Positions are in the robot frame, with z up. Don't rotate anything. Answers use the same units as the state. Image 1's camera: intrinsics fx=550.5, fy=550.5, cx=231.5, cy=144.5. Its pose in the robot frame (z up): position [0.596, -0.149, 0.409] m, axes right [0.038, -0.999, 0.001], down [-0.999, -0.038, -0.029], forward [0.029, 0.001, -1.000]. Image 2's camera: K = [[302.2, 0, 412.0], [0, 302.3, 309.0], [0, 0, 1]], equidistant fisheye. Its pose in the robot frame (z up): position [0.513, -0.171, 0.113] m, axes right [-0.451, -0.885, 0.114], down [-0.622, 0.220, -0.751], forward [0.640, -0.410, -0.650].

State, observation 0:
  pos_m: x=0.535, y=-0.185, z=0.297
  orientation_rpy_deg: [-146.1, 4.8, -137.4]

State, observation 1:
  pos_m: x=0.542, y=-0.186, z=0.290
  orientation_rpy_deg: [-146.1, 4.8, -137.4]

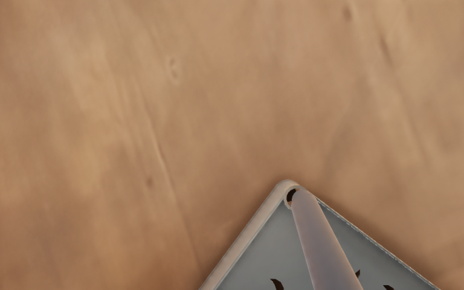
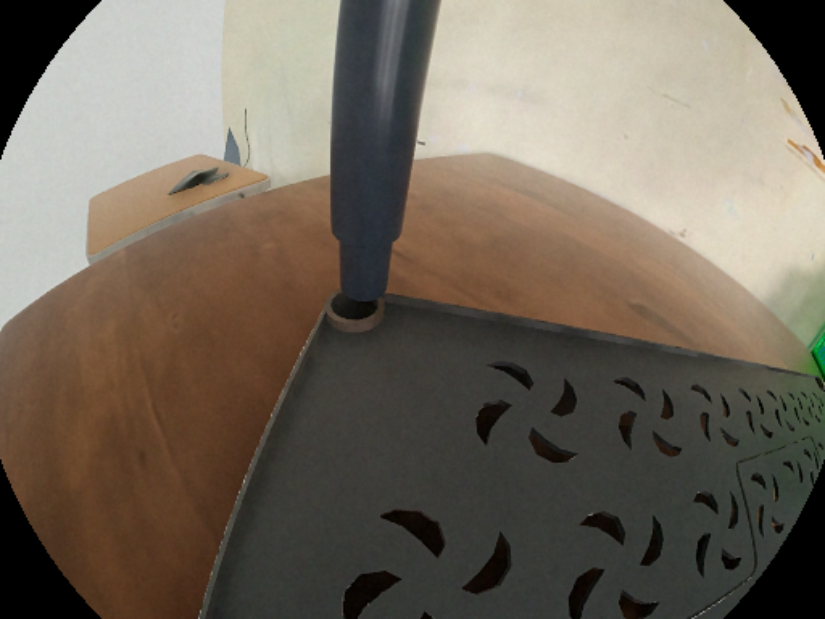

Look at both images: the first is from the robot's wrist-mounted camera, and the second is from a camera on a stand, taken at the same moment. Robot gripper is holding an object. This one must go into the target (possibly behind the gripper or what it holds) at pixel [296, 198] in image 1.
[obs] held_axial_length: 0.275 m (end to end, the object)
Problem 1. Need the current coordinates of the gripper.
x=0.542, y=-0.186, z=0.290
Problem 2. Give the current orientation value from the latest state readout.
[-146.1, 4.8, -137.4]
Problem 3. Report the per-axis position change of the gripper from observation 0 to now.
x=0.007, y=-0.001, z=-0.007
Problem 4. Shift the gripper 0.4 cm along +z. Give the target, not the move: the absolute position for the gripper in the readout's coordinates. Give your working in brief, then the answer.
Now at x=0.542, y=-0.186, z=0.290
Move by x=0.000, y=0.000, z=0.004
x: 0.542 + 0.000 = 0.542
y: -0.186 + 0.000 = -0.186
z: 0.290 + 0.004 = 0.294
Final answer: x=0.542, y=-0.186, z=0.294
